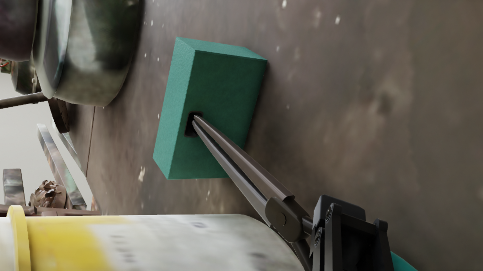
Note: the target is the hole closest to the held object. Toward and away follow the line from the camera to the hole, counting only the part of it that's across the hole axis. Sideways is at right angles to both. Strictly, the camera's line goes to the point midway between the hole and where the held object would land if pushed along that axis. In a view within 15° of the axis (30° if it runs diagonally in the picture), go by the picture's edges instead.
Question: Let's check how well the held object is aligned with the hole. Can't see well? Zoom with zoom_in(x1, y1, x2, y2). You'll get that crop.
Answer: zoom_in(160, 60, 260, 160)
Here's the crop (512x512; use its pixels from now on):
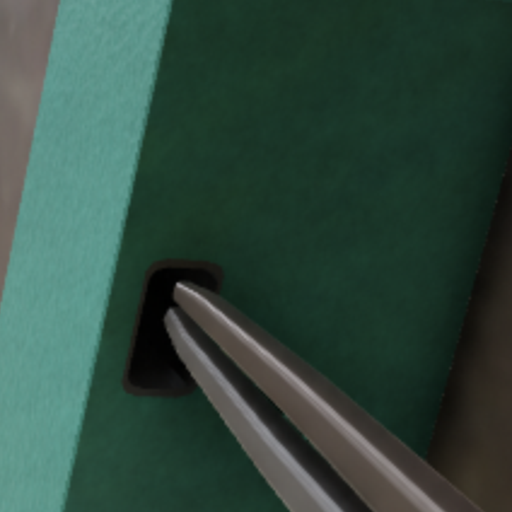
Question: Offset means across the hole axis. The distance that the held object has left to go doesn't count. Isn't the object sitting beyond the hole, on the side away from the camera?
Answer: No
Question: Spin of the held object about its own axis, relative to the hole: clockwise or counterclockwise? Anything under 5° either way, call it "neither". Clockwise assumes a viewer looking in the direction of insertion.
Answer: neither
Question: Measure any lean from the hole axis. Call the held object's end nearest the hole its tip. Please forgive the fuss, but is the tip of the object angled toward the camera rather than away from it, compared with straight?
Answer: Yes
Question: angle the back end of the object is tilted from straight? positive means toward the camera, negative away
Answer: -12.1°
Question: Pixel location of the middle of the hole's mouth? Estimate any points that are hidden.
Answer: [172, 329]
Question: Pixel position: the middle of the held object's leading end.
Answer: [177, 302]
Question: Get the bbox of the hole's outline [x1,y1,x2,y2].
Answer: [124, 266, 220, 390]
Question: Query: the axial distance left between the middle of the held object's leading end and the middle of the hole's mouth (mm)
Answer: 5 mm
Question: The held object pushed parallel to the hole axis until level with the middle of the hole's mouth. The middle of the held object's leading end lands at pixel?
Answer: [161, 286]
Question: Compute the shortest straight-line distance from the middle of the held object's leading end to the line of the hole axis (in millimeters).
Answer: 6 mm
